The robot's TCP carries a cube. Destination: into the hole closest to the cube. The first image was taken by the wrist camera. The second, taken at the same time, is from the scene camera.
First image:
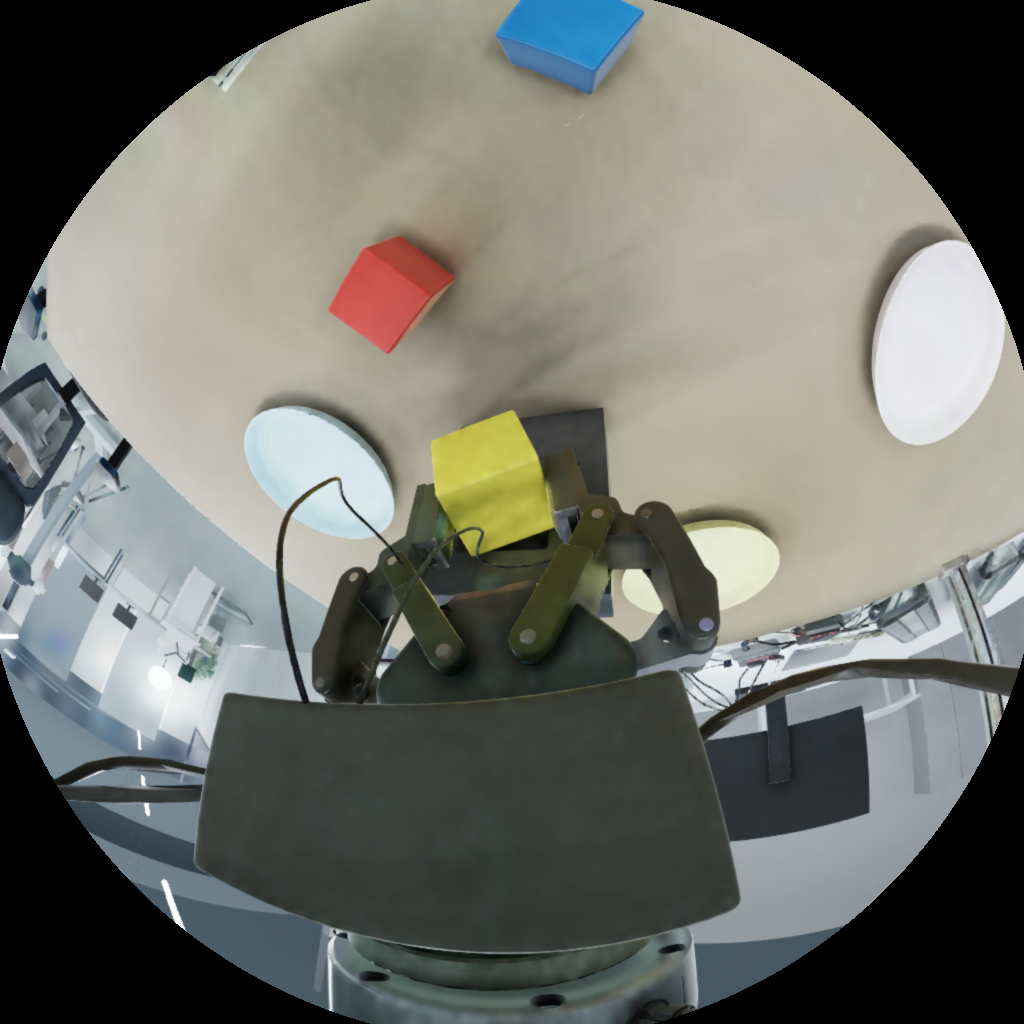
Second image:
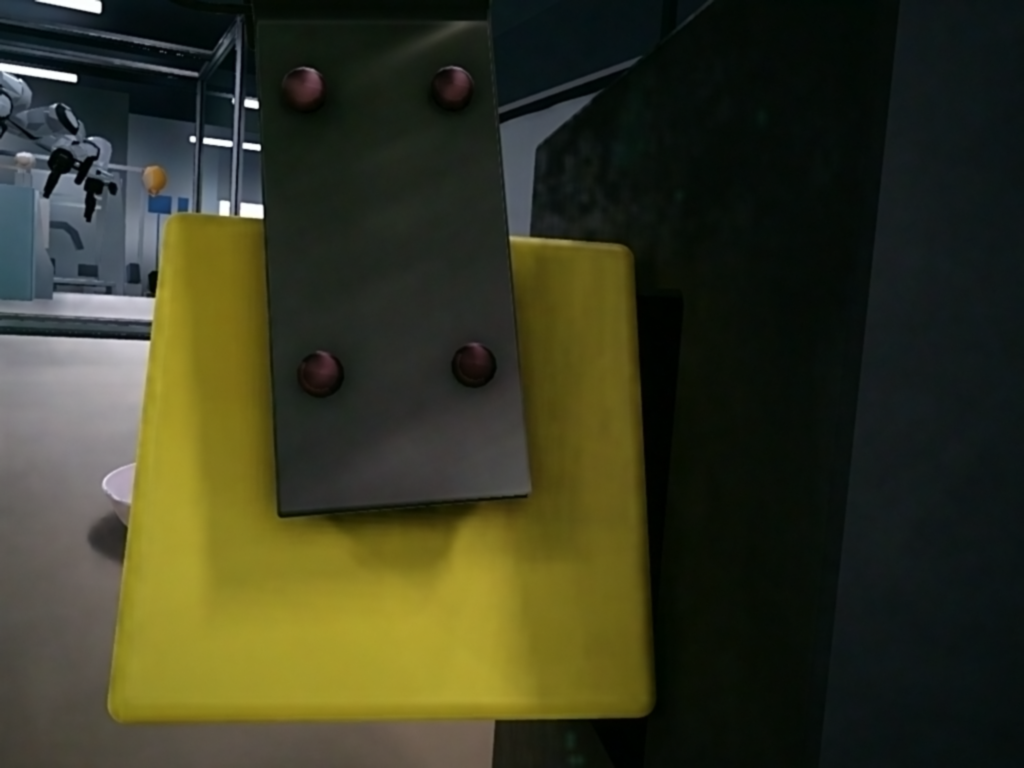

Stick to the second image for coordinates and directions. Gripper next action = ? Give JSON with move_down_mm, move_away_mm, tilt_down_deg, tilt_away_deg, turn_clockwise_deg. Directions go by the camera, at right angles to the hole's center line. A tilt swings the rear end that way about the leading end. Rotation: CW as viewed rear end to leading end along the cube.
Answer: {"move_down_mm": -0.3, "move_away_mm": 0.5, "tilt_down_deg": 0, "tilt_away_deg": 0, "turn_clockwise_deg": 22}

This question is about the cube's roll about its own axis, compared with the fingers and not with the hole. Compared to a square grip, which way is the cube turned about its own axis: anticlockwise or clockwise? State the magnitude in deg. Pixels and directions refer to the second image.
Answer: anticlockwise, 10 degrees

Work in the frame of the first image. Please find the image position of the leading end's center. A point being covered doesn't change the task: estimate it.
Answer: x=505, y=513

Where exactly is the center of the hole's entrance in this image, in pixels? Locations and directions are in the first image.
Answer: x=506, y=514

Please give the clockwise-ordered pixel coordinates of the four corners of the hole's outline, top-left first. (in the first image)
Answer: x=474, y=486, x=554, y=478, x=547, y=548, x=454, y=552

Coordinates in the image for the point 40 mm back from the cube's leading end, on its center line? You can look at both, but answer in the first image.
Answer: x=483, y=461

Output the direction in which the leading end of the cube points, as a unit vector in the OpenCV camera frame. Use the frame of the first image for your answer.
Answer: [0.27, 0.67, 0.70]

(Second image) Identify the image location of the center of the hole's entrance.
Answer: x=592, y=497

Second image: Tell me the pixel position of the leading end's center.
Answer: x=589, y=499

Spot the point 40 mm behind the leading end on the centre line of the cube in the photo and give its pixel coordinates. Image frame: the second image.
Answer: x=264, y=490

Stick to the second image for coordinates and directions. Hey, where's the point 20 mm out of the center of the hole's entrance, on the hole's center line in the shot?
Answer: x=435, y=492

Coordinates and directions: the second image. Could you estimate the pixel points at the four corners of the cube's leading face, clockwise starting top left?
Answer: x=641, y=239, x=664, y=719, x=551, y=695, x=546, y=373

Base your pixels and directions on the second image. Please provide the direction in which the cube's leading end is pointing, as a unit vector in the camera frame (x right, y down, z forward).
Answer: [0.99, 0.05, 0.16]

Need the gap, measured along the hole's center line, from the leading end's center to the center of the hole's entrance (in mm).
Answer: 0.5 mm

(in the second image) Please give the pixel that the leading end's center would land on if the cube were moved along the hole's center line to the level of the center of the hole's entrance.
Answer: x=593, y=499

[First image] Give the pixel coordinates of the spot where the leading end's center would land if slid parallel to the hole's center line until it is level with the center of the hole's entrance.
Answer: x=505, y=513

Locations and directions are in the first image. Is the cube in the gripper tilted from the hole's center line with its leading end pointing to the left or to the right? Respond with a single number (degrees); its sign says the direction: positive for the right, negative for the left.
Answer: 0
